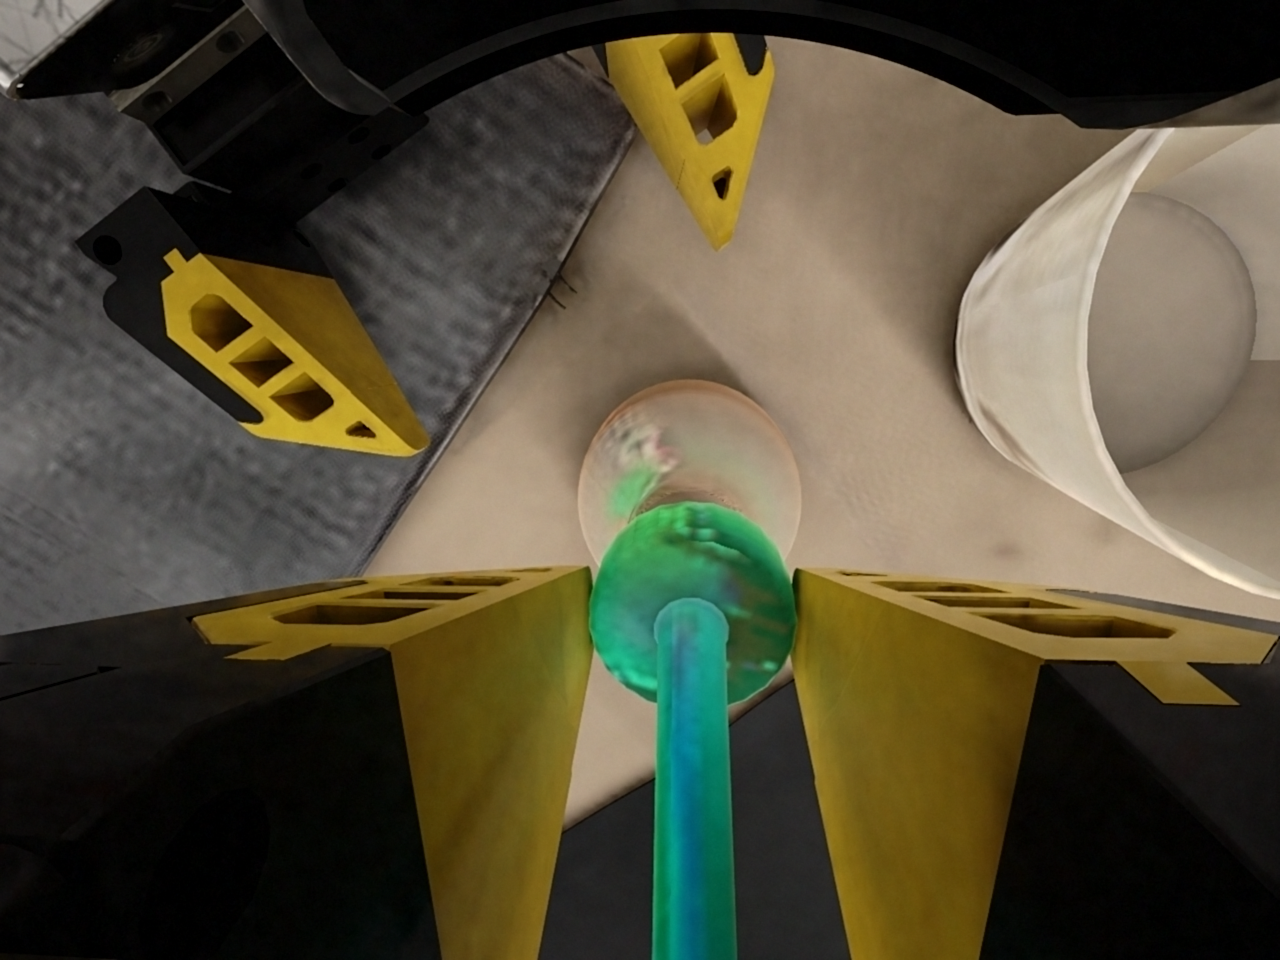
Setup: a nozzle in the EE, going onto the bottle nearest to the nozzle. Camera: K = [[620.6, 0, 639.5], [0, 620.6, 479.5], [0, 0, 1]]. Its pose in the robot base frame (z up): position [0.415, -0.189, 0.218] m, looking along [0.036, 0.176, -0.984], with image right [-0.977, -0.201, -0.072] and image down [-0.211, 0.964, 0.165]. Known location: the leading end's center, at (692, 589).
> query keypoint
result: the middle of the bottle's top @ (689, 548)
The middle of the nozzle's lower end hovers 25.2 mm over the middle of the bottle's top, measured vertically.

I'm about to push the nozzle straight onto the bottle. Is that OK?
No. Tilt the nozzle's tail end 8° towards the camera, pivoting on its leading end. Then slide it straight on.
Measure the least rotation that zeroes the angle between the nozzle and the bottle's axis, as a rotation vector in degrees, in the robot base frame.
[8, 1, 0]
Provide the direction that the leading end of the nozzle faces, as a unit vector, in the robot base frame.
[0.01, -0.14, -0.99]
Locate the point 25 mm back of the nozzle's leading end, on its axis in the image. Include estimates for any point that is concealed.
(690, 681)
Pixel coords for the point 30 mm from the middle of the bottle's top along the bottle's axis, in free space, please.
(690, 600)
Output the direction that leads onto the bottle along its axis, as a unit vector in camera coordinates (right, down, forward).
[0.07, -0.16, 0.98]
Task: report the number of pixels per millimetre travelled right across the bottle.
4.8
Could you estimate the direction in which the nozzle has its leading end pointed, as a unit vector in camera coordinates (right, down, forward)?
[0.09, -0.30, 0.95]
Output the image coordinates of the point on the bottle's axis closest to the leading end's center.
(690, 590)
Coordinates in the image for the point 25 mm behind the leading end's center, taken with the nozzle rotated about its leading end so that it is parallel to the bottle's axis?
(694, 656)
